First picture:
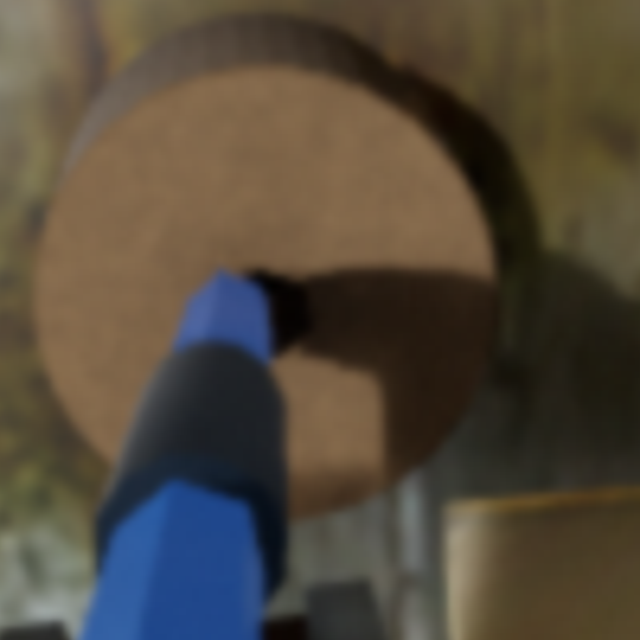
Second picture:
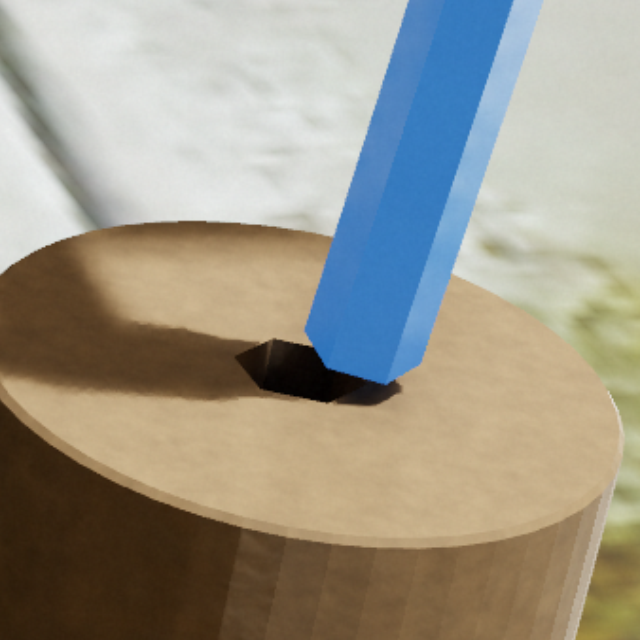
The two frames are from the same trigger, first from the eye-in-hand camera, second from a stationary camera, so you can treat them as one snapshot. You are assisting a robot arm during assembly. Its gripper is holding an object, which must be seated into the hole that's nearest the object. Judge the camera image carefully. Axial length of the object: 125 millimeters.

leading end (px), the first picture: (229, 315)
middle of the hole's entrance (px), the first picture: (267, 315)
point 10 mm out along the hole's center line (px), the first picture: (270, 345)
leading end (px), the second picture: (362, 347)
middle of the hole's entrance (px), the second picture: (300, 370)
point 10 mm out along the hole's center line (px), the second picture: (325, 256)
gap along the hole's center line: 3 mm
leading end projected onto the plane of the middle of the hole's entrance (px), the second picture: (355, 379)
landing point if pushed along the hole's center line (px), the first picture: (229, 306)
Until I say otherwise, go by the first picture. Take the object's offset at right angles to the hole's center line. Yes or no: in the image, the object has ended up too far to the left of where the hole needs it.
Yes
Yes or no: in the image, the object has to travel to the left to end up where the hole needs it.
No
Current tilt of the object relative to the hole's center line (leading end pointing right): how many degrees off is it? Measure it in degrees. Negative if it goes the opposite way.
1
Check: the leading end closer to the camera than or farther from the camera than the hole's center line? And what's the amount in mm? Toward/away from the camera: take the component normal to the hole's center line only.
1 mm closer
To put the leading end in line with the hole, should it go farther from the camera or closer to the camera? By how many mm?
1 mm farther
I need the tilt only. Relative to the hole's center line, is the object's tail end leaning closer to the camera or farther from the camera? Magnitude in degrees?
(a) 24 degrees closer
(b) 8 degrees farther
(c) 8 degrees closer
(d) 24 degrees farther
c
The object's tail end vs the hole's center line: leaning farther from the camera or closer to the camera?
closer
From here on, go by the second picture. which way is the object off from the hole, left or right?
right
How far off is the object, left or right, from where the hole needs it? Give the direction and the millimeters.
4 mm right
